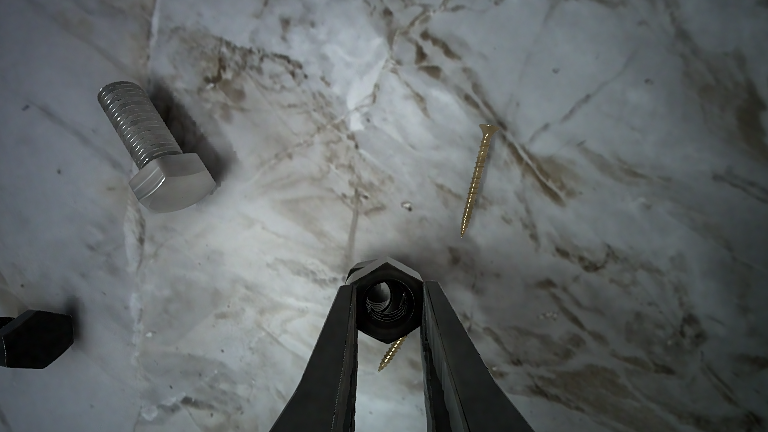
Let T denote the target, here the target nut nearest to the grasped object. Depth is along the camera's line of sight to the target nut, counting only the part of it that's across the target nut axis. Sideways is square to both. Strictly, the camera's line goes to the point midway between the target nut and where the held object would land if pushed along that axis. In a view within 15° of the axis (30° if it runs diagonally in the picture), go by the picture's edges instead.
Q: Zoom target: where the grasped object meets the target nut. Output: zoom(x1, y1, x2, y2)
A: zoom(290, 210, 450, 370)
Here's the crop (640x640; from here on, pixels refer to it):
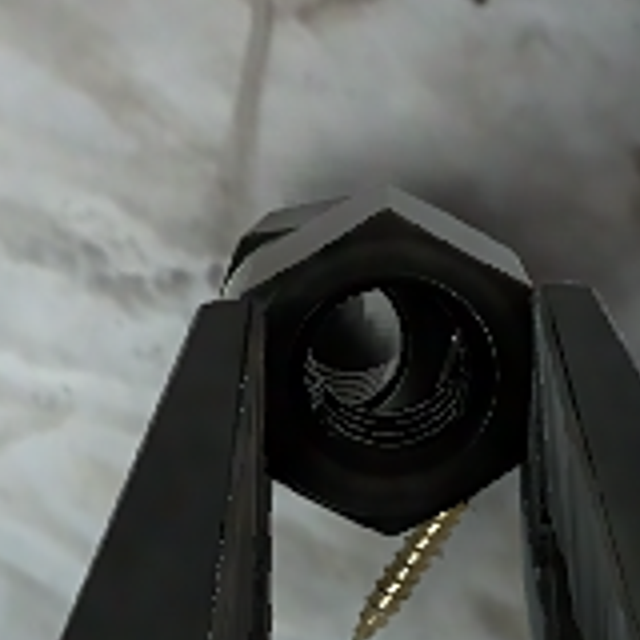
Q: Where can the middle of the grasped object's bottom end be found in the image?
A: (384, 328)
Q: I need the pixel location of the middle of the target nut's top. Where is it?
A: (325, 343)
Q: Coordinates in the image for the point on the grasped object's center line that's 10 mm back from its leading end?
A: (388, 371)
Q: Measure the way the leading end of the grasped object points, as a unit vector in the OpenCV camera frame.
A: [-0.02, -0.08, 1.00]
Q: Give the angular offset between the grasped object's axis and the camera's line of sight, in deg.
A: 17.5
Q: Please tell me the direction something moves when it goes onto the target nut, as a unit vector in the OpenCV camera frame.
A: [0.15, -0.07, 0.99]
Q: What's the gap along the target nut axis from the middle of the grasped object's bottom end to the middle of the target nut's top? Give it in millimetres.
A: 9.8 mm
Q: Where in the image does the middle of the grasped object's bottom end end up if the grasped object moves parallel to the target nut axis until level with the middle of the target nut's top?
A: (401, 294)
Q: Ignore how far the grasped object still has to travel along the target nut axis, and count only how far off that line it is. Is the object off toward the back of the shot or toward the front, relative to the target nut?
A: Toward the front
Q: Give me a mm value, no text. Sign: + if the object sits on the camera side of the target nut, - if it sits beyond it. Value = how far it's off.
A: 7.2
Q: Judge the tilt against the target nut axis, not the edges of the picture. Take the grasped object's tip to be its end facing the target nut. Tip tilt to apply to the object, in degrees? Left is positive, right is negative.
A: -9.1°
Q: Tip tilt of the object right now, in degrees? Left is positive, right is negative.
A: +9.1°
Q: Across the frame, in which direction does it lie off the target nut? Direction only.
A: right
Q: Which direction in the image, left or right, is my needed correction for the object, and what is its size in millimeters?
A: Left, 3.6 mm
